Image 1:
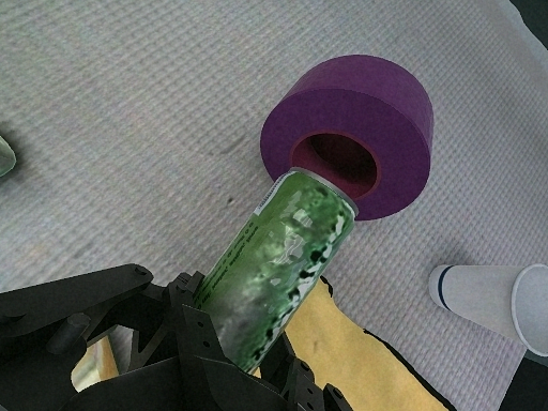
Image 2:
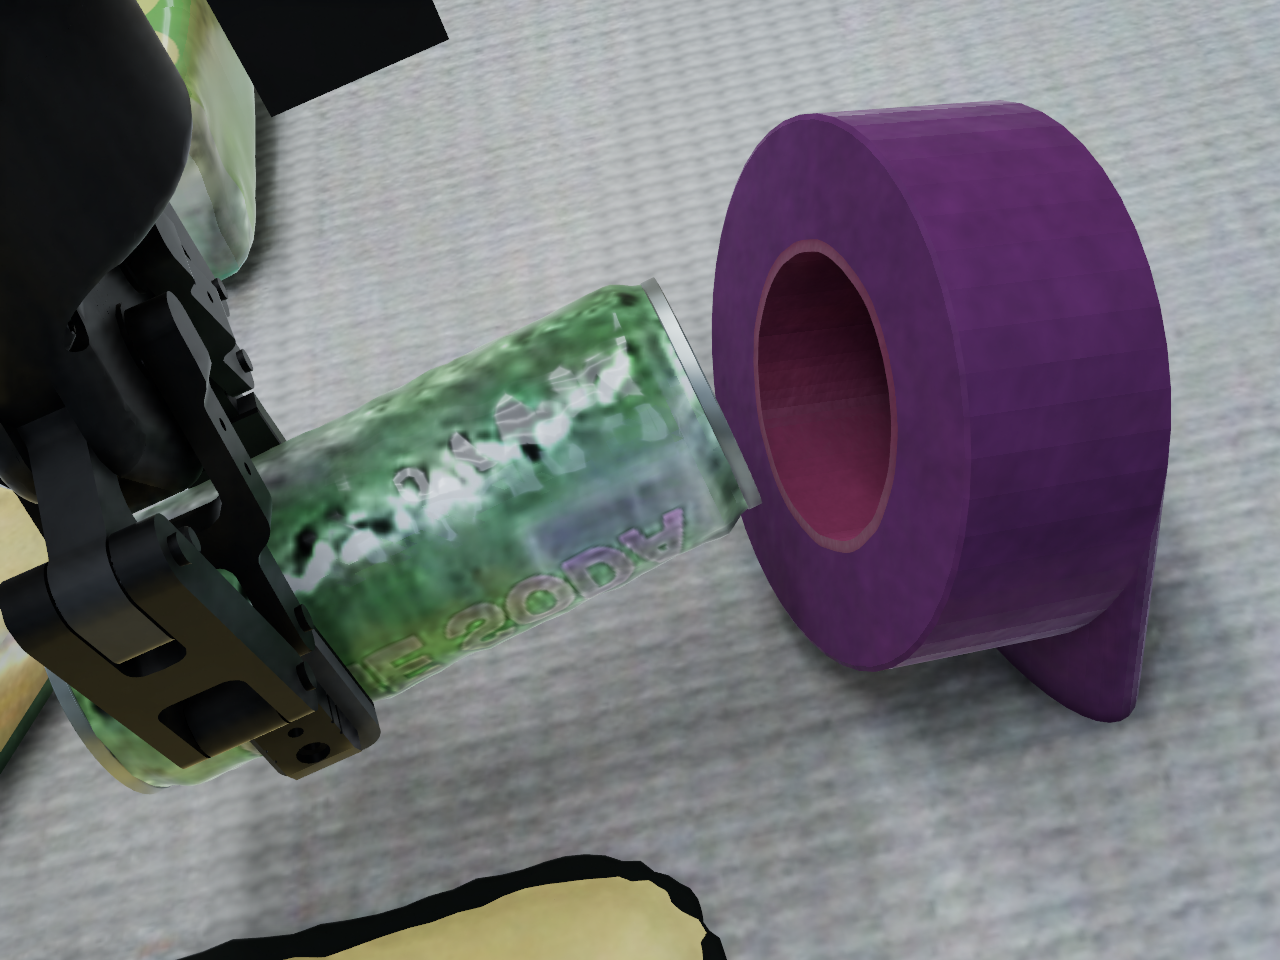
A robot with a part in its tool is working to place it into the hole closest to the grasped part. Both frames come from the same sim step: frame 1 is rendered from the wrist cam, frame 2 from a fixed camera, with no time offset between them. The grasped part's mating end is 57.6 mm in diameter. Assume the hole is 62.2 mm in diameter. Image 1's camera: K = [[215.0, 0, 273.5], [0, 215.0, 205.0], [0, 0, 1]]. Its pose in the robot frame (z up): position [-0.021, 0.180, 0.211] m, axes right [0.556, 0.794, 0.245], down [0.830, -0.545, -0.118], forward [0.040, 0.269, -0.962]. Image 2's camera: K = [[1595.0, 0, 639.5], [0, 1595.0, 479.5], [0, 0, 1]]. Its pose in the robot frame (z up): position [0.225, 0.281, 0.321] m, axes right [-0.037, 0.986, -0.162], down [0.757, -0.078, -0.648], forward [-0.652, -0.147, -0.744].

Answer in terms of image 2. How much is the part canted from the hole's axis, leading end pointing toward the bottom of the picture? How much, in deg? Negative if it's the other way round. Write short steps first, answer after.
Leading end at [708, 390]
50 mm back along its center line: [491, 494]
If it were straight, that would be at [473, 421]
The difference has a component of 76.9 px toward the bottom of the picture
At about 4.95 px/mm, that's 76.9 / 4.95 = 15.5 mm
Its tail end leans asin(15.5 / 50) = 18° that way, so its leading end points toward the top of the picture
So: -18

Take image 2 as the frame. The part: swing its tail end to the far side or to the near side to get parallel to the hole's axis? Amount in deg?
20° to the near side

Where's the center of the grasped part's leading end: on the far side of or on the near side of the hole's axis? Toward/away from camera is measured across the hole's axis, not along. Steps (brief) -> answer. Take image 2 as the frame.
Image 2: leading end at [708, 390], hole at [818, 397]
Image 1: leading end at [322, 191], hole at [331, 170]
Let g be the gap along the axis, d the offset away from image 2's camera, and s the offset downward in image 2
s ≈ -4.6 mm
In image 2 it looks 22.4 mm out along the axis: 0.9 g + 0.44 d = 22.4
In image 1 it looks 0.5 mm across the axis (right is positive): -0.93 d + 0.38 s = 0.5
Solving: g = 26.1 mm, d = -2.4 mm
So: near side

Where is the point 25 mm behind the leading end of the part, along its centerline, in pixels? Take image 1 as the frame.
[300, 222]

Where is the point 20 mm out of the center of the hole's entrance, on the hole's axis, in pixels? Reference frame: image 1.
[322, 189]

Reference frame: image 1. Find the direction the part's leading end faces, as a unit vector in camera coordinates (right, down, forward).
[0.59, -0.81, 0.08]

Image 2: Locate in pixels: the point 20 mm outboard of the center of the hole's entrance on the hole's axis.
[733, 409]

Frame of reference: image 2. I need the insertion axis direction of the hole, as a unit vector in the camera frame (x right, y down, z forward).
[0.93, -0.14, 0.33]

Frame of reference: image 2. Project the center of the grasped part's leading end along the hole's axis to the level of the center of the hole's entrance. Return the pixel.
[821, 375]

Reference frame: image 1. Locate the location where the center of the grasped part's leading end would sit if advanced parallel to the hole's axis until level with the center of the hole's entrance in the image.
[333, 166]

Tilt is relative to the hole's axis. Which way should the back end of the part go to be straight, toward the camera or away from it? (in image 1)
Toward the camera, by 25°.

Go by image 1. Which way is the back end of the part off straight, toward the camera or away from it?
Away from the camera, by 25°.

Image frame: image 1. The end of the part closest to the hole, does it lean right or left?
It leans right.

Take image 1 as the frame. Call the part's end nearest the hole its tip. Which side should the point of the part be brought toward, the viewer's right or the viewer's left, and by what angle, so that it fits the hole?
The viewer's left, 11°
